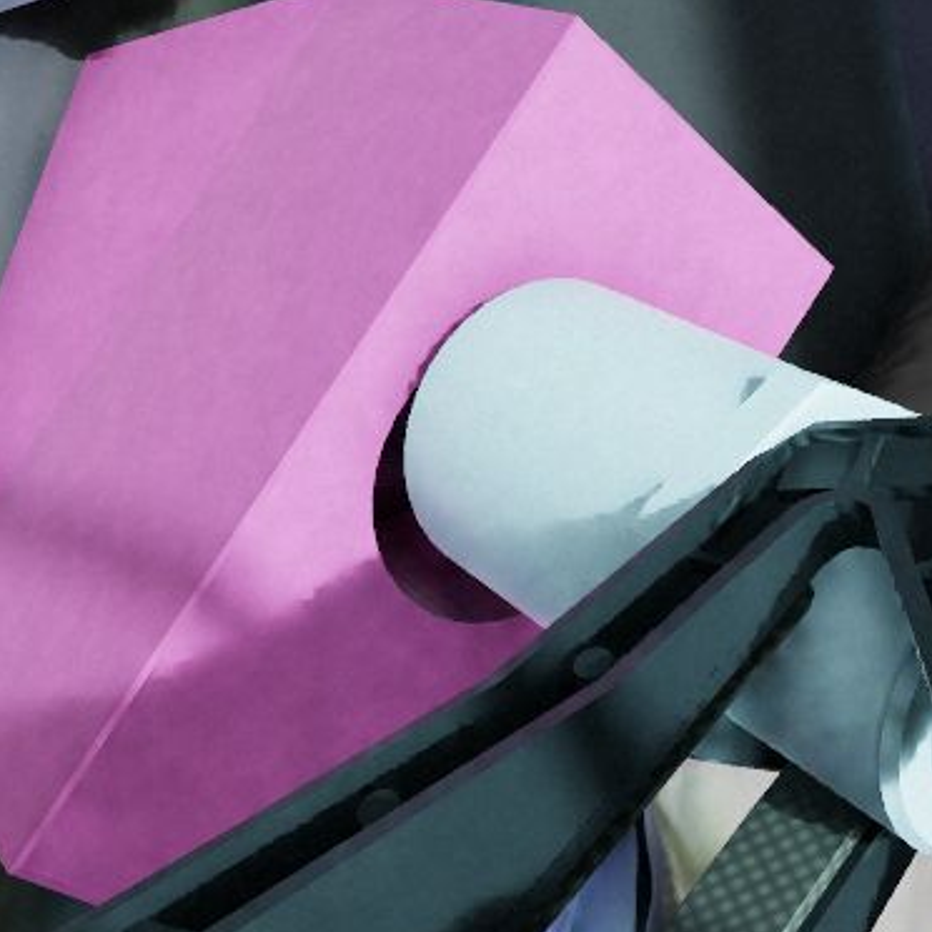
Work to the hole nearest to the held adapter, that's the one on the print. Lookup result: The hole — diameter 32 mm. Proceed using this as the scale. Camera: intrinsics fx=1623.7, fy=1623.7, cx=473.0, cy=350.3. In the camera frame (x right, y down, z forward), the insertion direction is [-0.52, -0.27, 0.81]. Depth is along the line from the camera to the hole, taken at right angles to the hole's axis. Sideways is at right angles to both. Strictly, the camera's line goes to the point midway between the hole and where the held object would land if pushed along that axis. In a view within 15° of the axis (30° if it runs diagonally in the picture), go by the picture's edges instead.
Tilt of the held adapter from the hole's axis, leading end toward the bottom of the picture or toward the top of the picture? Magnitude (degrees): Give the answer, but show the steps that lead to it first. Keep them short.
Leading end at (537, 428)
30 mm back along its center line: (732, 538)
If it were straight, that would be at (733, 535)
The difference has a component of 3.4 px toward the bottom of the picture
At about 11.73 px/mm, that's 3.4 / 11.73 = 0.3 mm
Its tail end leans asin(0.3 / 30) = 1° that way, so its leading end points toward the top of the picture
=> up, 1 degree
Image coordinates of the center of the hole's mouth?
(511, 476)
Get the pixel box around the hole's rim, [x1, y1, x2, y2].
[372, 324, 636, 622]
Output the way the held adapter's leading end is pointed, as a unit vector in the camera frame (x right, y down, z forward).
[-0.52, -0.28, 0.81]
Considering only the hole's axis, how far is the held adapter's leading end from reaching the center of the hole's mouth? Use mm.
2.4 mm
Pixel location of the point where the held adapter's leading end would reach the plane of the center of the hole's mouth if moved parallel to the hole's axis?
(524, 421)
